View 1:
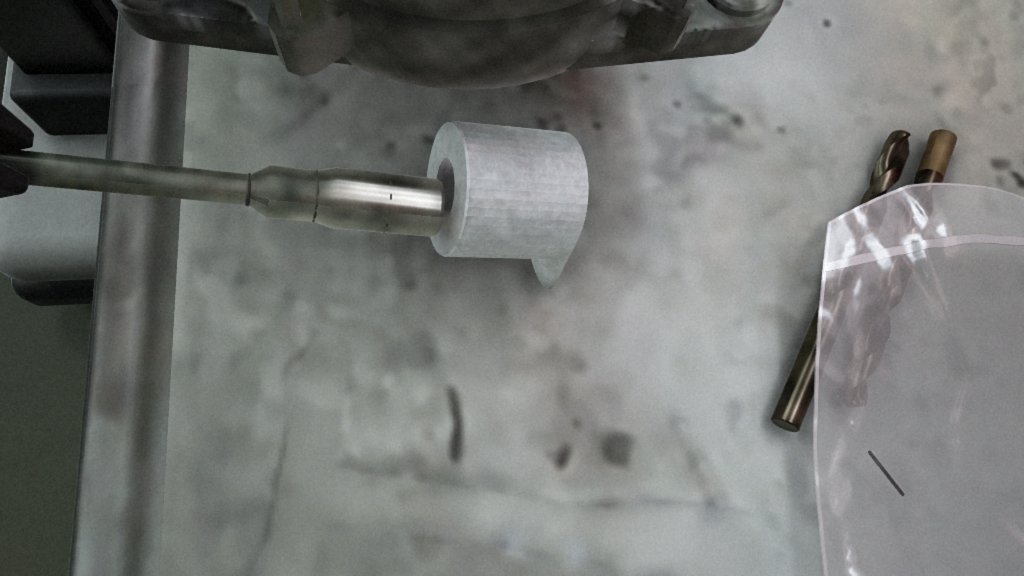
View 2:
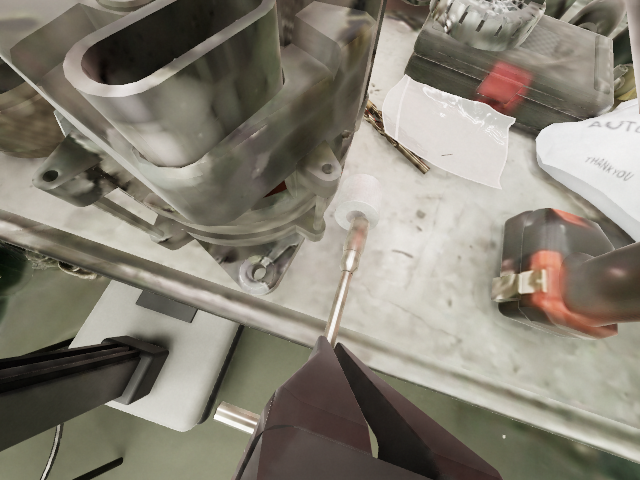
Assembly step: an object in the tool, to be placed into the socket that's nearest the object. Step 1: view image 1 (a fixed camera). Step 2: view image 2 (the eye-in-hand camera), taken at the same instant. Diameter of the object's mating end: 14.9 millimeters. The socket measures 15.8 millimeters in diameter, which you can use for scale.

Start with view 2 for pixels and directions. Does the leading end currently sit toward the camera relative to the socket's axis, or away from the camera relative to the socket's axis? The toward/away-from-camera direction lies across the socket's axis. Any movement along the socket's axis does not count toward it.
away
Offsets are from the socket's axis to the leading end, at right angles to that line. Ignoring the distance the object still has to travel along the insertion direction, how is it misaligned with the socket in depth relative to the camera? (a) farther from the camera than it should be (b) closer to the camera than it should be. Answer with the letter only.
a
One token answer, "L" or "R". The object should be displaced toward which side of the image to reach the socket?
L
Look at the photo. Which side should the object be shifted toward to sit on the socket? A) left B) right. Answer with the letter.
A
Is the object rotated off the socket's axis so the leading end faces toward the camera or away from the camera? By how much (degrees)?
toward, 1°
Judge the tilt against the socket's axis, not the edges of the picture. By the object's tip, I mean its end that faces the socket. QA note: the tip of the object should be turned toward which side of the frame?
Left
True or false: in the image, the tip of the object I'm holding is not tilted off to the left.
True
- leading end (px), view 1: [437, 208]
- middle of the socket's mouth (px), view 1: [444, 189]
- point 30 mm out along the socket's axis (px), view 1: [324, 182]
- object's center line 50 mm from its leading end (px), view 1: [227, 187]
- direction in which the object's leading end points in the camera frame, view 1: [0.93, 0.06, 0.35]
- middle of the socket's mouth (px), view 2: [356, 217]
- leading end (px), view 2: [360, 222]
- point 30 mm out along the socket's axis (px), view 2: [350, 249]
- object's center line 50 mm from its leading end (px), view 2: [345, 279]
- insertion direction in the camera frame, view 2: [0.24, -0.78, 0.58]
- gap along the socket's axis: 1.7 mm
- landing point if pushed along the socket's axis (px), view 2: [360, 221]
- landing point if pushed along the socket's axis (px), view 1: [443, 208]
